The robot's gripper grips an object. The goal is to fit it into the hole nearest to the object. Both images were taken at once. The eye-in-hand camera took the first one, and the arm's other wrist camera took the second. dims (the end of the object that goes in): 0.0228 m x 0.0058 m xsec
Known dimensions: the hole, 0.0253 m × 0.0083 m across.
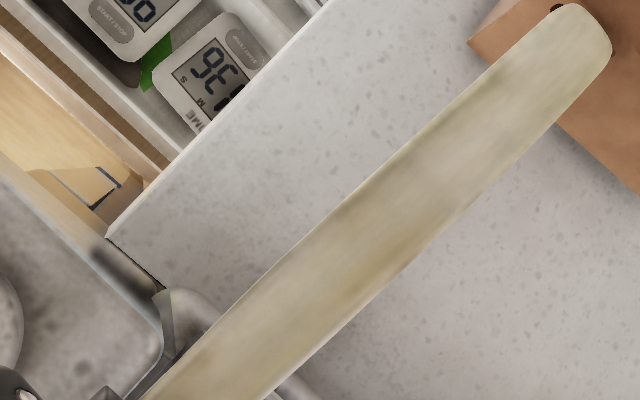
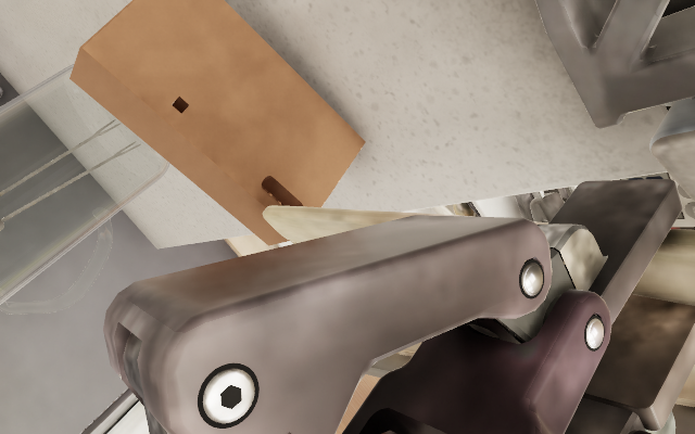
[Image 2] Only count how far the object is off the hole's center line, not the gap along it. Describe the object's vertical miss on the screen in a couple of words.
Too far down
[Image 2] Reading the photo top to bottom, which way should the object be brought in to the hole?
Toward the top
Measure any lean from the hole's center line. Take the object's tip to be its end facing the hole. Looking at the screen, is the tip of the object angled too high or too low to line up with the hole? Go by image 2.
Too high
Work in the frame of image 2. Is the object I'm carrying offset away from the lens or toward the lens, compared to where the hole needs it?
It's offset toward the lens.
